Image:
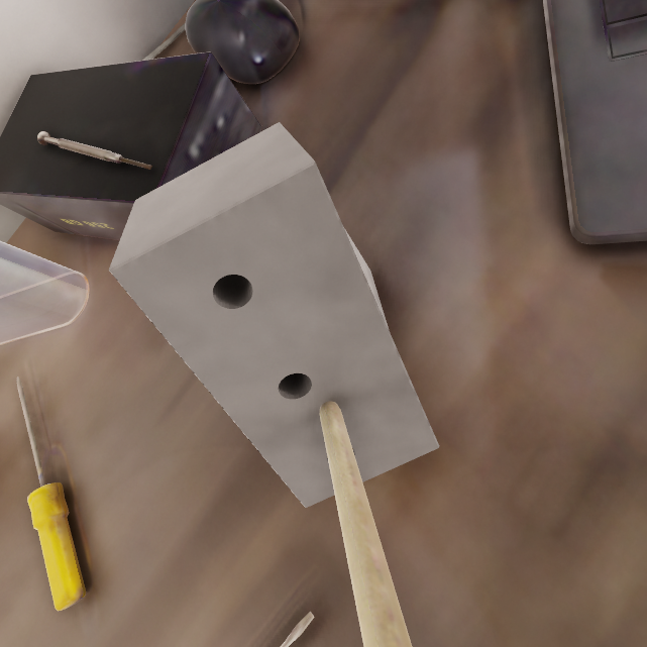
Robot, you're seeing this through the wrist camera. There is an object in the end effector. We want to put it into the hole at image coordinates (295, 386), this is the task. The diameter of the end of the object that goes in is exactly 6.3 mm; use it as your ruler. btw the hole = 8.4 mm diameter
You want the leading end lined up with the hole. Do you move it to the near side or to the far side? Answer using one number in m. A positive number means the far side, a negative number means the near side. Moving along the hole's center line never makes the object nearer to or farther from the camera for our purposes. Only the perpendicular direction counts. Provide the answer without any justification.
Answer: -0.0093
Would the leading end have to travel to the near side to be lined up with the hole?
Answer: yes
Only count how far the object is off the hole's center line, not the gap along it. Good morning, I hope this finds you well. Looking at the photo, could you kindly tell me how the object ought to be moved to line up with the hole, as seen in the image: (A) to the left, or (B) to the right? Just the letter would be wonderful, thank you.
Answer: A
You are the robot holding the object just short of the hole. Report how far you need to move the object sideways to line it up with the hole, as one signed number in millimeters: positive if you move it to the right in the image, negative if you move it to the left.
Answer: -6.6 mm
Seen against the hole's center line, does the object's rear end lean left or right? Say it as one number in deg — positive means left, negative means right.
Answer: +4
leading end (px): (328, 405)
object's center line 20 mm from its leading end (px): (345, 474)
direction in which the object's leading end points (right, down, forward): [-0.09, -0.50, 0.86]
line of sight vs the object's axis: 47 degrees
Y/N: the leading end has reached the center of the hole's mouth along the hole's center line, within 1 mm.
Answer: yes
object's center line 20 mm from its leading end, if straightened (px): (352, 473)
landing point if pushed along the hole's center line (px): (327, 404)
